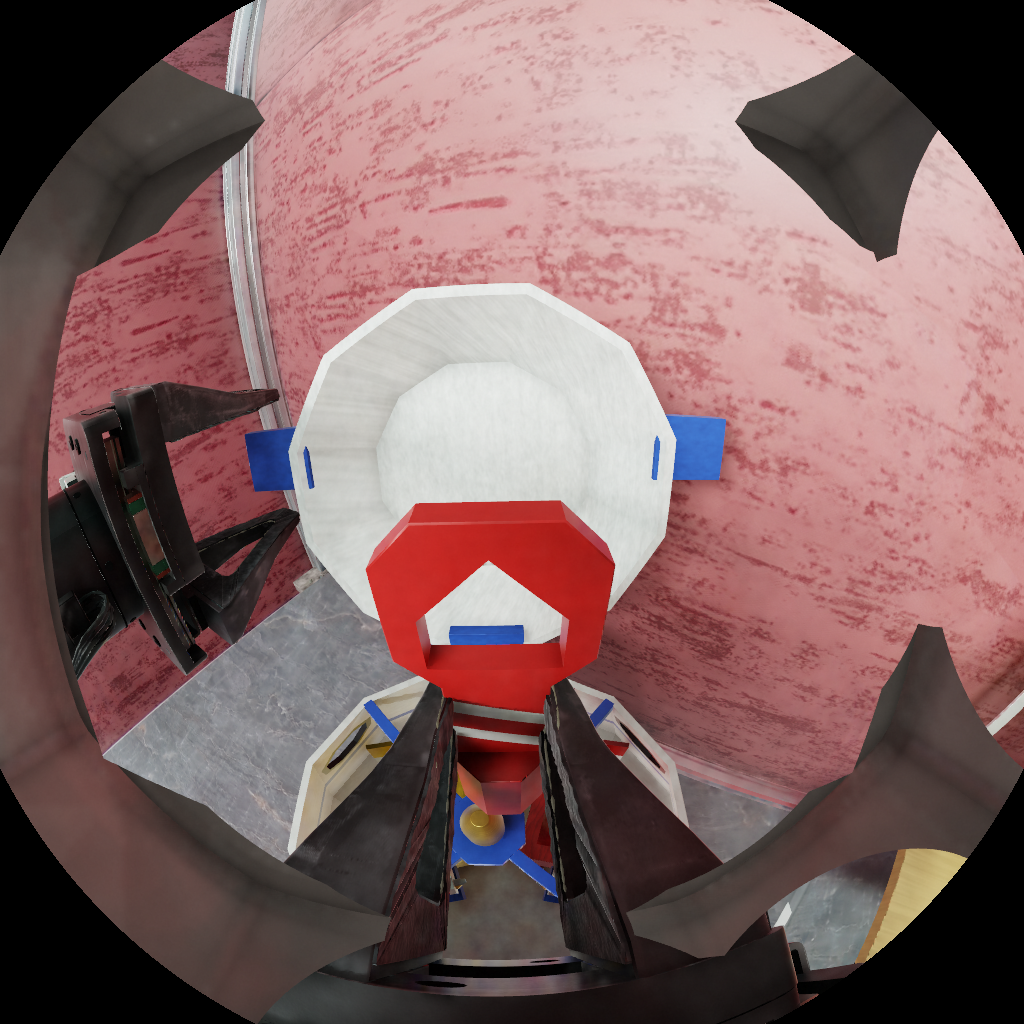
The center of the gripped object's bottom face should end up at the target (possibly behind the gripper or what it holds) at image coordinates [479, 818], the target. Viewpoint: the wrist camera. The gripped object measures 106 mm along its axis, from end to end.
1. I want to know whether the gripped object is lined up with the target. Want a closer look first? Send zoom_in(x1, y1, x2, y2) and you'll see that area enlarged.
zoom_in(460, 730, 570, 840)
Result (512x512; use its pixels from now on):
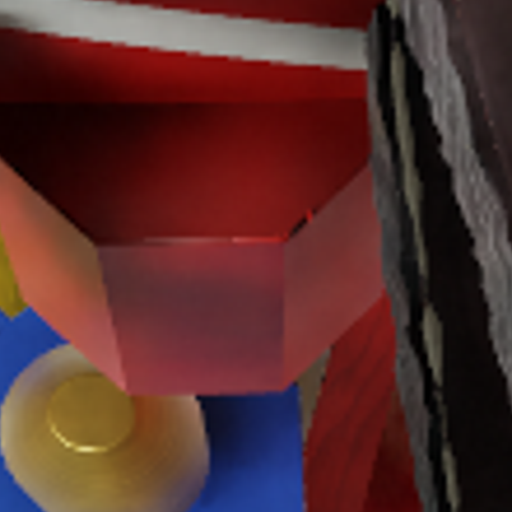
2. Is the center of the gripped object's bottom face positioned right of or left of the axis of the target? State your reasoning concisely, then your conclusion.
Lower end at (201, 238), target at (92, 412)
Gap along the axis ≈ 16.1 mm
Pushed straight on, it lands at (208, 287)
Its miss has a component of 113.3 px right
Scale that way ≈ 12.52 px/mm
Offset = 113.3 / 12.52 = 9.0 mm
=> Right
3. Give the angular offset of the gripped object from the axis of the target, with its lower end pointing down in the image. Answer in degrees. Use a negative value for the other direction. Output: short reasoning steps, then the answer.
Lower end at (201, 238)
30 mm back along its center line: (189, 67)
If it were straight, that would be at (186, 115)
The difference has a component of 48.6 px up in the image
At about 14.59 px/mm, that's 48.6 / 14.59 = 3.3 mm
Its top leans asin(3.3 / 30) = 6° that way, so its lower end points down in the image
=> 6
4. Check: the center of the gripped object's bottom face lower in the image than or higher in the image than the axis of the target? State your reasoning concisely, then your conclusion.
Lower end at (201, 238), target at (92, 412)
Gap along the axis ≈ 16.1 mm
Pushed straight on, it lands at (208, 287)
Its miss has a component of 127.8 px up in the image
Scale that way ≈ 11.18 px/mm
Offset = 127.8 / 11.18 = 11.4 mm
=> Higher
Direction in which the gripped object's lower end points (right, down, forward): [0.01, 0.87, 0.49]
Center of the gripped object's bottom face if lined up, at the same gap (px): (73, 376)
